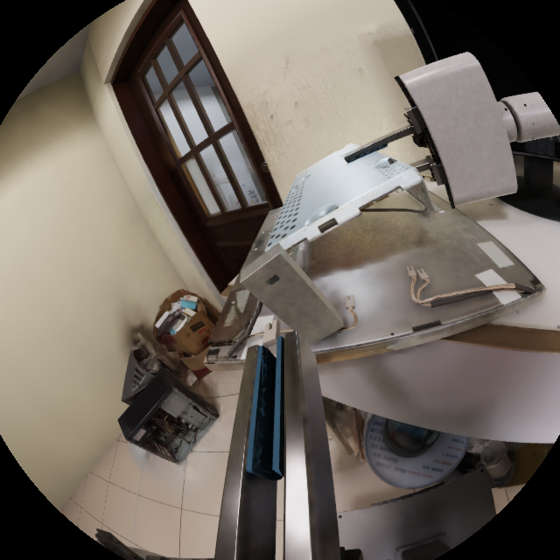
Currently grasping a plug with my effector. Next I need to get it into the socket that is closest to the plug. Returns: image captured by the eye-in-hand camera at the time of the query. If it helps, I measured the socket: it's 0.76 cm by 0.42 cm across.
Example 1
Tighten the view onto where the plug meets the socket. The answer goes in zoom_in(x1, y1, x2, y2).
zoom_in(210, 260, 330, 380)
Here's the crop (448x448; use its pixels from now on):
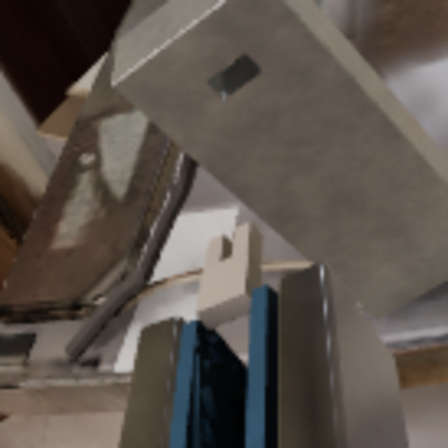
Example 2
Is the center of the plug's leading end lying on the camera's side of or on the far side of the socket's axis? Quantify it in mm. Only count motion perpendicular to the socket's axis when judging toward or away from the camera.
5 mm to the far side
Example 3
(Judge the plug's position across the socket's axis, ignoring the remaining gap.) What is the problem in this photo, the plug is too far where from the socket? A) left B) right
A
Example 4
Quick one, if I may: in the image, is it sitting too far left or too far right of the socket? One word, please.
left
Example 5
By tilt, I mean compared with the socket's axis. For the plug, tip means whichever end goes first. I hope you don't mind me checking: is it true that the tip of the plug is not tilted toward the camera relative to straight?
Yes
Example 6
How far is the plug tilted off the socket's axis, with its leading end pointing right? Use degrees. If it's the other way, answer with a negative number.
6
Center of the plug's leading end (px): [235, 239]
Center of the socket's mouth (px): [234, 76]
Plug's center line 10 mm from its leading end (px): [229, 293]
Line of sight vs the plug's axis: 38 degrees
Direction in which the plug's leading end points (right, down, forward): [0.05, -0.44, 0.90]
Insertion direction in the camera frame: [-0.06, -0.54, 0.84]
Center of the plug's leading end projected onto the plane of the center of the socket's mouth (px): [228, 107]
